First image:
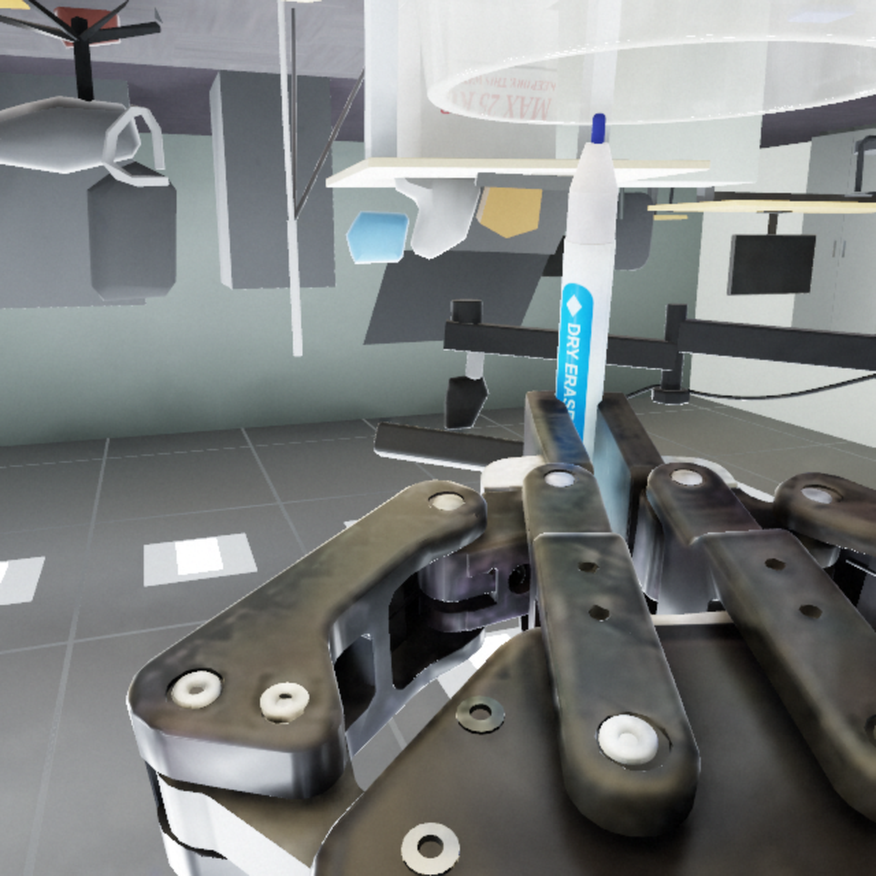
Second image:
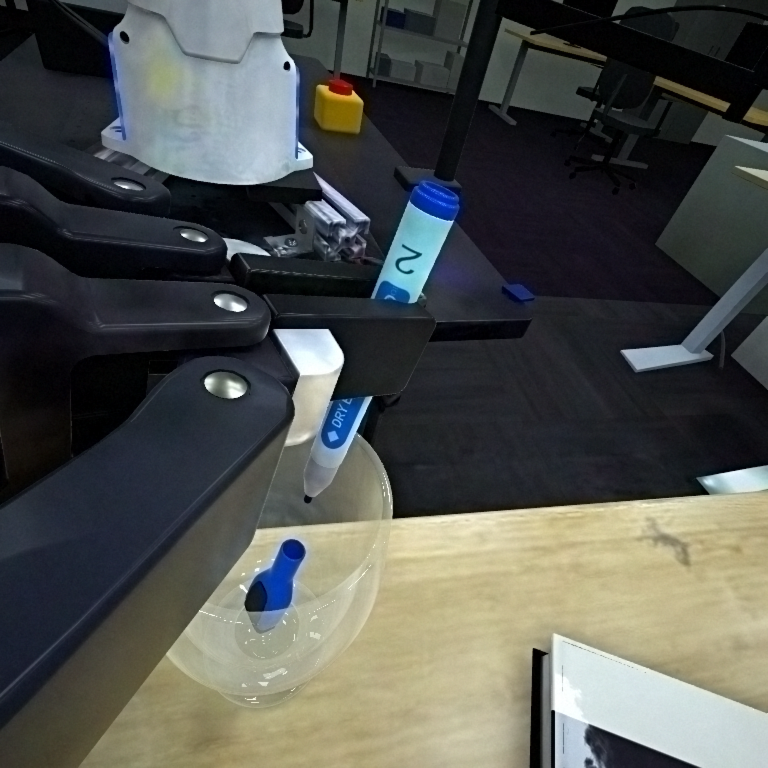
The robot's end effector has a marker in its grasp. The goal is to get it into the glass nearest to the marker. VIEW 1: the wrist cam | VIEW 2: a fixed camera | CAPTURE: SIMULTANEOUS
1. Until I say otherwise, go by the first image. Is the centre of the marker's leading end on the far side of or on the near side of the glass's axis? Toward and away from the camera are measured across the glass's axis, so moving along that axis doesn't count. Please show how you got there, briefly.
The first image: leading end at [599, 112], glass at [662, 93]
The second image: leading end at [306, 501], glass at [272, 491]
Let g be the gap along the axis, d the offset away from the first image's camera, and s the offset to the right in the first image
s ≈ -10.4 mm
In the first image it looks 2.5 mm out along the axis: 0.99 g + 0.15 d + 0.01 s = 2.5
In the second image it looks 10.6 mm across the axis (right is positive): 0.81 d - 0.59 s = 10.6
Solving: g = 1.8 mm, d = 5.5 mm
Answer: Far side

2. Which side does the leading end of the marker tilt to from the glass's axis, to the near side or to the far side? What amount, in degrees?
11 degrees to the near side

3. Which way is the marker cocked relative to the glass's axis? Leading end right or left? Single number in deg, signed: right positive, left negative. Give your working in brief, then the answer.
Leading end at [599, 112]
50 mm back along its center line: [580, 377]
If it were straight, that would be at [591, 392]
The difference has a component of 13.6 px left
At about 5.14 px/mm, that's 13.6 / 5.14 = 2.6 mm
Its back end leans asin(2.6 / 50) = 3° that way, so its leading end points right
Answer: 3

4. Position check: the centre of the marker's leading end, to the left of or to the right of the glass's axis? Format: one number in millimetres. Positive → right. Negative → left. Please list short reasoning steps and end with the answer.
Leading end at [599, 112], glass at [662, 93]
Gap along the axis ≈ 1.7 mm
Pushed straight in, it lands at [599, 102]
Its miss has a component of 62.5 px left
Scale that way ≈ 6.03 px/mm
Offset = 62.5 / 6.03 = 10.4 mm
Answer: -10.4

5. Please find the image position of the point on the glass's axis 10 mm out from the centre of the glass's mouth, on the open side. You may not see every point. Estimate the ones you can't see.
[659, 157]

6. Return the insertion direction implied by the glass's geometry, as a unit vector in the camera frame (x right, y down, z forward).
[-0.02, -0.97, -0.25]

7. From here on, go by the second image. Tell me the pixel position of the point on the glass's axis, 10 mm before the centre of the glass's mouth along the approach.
[272, 472]

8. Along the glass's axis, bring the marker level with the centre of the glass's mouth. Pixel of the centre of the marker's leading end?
[306, 504]

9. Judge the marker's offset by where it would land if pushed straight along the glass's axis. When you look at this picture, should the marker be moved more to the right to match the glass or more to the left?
left

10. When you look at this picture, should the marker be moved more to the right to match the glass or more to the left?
left
